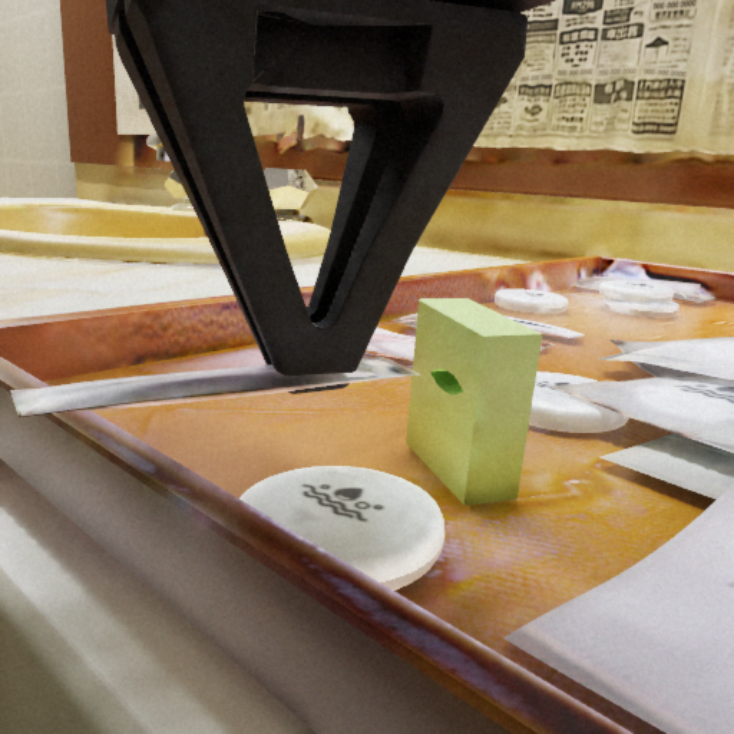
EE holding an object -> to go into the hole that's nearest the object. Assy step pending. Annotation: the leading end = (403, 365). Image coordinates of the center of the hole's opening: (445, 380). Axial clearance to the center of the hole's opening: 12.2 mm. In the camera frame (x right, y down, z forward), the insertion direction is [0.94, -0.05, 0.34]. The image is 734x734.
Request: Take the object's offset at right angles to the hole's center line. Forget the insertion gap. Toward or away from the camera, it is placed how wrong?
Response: Too much toward the camera
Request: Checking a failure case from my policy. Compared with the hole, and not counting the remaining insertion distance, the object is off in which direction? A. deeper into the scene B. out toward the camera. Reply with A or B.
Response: B
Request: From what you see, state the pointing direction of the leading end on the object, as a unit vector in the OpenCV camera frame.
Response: [0.90, -0.09, 0.44]
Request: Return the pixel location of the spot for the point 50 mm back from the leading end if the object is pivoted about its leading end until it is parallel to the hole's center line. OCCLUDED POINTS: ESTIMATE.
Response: (181, 376)
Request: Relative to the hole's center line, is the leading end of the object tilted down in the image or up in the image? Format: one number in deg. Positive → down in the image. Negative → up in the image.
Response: -2
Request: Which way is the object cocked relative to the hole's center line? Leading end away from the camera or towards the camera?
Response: away
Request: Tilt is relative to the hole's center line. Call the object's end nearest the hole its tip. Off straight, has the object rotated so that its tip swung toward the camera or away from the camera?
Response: Away from the camera
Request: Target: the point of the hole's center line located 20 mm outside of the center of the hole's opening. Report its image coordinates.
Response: (368, 385)
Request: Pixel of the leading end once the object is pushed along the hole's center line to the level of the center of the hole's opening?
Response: (450, 362)
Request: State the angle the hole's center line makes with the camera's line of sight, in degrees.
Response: 63°
